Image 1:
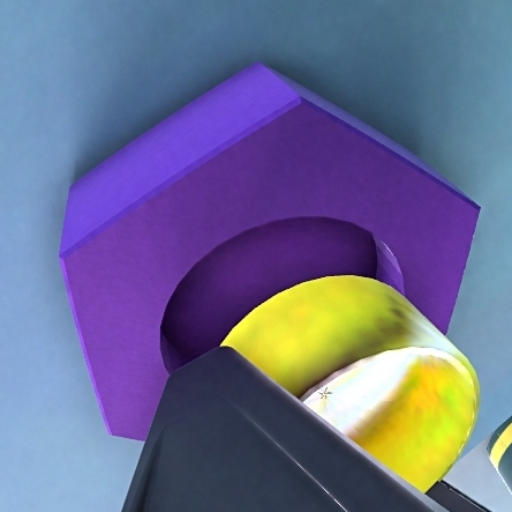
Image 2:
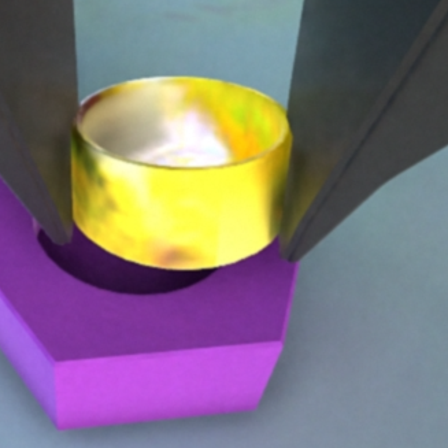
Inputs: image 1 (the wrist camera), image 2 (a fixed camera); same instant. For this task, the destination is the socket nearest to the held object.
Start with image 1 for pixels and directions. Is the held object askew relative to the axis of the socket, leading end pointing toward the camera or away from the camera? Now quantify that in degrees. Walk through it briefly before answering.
Leading end at (317, 384)
10 mm back along its center line: (345, 422)
If it were straight, that would be at (339, 431)
The difference has a component of 4.7 px toward the camera
At about 3.75 px/mm, that's 4.7 / 3.75 = 1.3 mm
Its tail end leans asin(1.3 / 10) = 7° that way, so its leading end points away from the camera
So: Away, 7 degrees

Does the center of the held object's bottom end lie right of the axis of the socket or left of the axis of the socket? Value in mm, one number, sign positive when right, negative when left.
0.6

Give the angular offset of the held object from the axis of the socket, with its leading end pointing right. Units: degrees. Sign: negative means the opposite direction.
-7

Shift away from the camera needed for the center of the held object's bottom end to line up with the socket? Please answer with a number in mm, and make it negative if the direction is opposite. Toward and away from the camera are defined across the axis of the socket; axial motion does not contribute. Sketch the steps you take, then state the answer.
Image 1: leading end at (317, 384), socket at (288, 330)
Image 2: leading end at (173, 203), socket at (133, 211)
Let g be the gap along the axis, d the offset away from image 1's camera, and s the offset to the right in image 1
s ≈ 0.6 mm
In image 1 it looks 9.6 mm out along the axis: 0.7 g + 0.71 d = 9.6
In image 2 it looks 2.2 mm out along the axis: 0.71 g - 0.3 d + 0.64 s = 2.2
Solving: g = 5.8 mm, d = 7.8 mm
So: -7.8
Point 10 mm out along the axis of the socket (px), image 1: (309, 375)
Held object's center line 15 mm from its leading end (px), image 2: (177, 131)
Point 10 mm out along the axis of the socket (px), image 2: (136, 173)
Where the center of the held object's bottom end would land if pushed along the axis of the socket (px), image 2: (170, 225)
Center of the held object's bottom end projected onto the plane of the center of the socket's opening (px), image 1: (305, 359)

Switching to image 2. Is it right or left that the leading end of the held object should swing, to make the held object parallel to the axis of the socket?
Left
